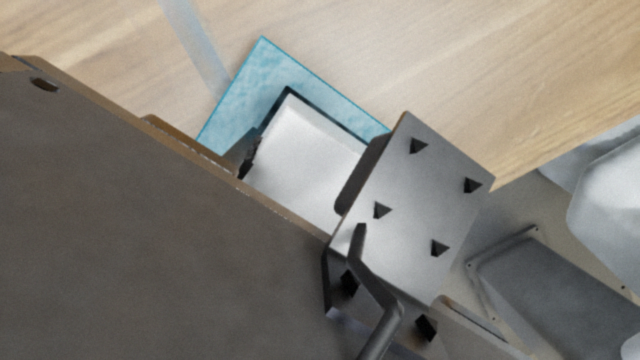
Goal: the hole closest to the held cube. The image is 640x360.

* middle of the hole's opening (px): (302, 166)
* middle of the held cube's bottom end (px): (305, 170)
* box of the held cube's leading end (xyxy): [229, 92, 381, 239]
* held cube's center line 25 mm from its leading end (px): (306, 183)
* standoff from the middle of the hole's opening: 9 mm
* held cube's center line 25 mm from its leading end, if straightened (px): (308, 182)
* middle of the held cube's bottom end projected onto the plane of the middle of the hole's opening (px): (304, 166)
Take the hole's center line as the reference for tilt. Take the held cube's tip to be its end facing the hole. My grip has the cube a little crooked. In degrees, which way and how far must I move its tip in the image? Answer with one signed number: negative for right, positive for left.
3°
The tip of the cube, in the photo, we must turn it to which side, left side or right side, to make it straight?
left
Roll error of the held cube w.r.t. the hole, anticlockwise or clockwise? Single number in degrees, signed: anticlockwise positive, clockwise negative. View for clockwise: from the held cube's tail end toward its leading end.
+1
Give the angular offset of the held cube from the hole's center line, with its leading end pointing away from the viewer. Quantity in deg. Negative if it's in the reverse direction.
0
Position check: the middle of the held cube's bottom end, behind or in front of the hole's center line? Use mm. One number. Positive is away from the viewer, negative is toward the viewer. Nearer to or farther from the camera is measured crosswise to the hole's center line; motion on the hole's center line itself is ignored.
+1
